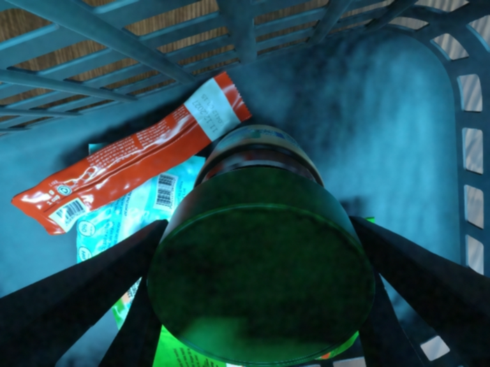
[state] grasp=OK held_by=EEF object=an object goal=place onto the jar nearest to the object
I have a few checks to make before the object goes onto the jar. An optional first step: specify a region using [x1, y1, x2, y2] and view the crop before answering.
[130, 97, 400, 367]
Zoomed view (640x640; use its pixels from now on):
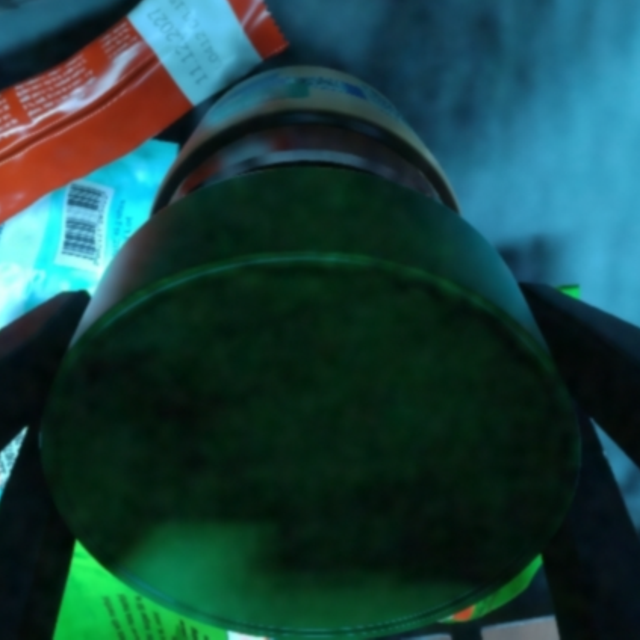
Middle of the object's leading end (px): (305, 368)
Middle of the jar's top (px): (305, 317)
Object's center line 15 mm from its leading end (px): (304, 445)
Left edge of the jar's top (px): (134, 319)
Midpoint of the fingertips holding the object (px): (305, 319)
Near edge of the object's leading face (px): (300, 166)
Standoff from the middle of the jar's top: 14.6 mm
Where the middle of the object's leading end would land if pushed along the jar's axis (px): (304, 320)

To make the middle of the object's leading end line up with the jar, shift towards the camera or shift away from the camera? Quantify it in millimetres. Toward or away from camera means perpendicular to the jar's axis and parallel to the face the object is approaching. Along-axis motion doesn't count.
0.6 mm towards

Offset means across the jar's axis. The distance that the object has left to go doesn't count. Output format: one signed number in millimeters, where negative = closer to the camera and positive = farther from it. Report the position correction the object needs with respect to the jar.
-0.6

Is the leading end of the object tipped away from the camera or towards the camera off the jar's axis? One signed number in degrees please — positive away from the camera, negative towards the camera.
-7
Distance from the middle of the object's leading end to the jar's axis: 0.7 mm
